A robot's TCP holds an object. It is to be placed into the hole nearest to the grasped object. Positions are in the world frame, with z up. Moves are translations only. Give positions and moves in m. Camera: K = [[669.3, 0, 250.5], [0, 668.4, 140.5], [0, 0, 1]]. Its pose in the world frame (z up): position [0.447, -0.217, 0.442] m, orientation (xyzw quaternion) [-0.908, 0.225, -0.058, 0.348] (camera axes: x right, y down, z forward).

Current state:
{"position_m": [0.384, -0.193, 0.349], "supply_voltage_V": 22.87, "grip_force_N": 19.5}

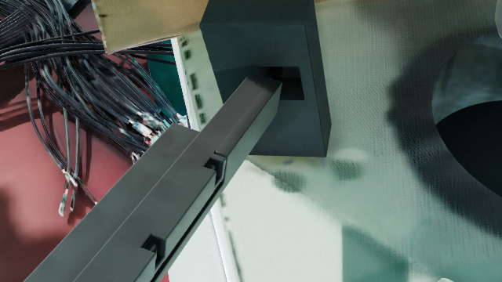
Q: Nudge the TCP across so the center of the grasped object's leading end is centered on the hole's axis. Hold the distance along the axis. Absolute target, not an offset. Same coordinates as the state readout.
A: [0.388, -0.196, 0.345]
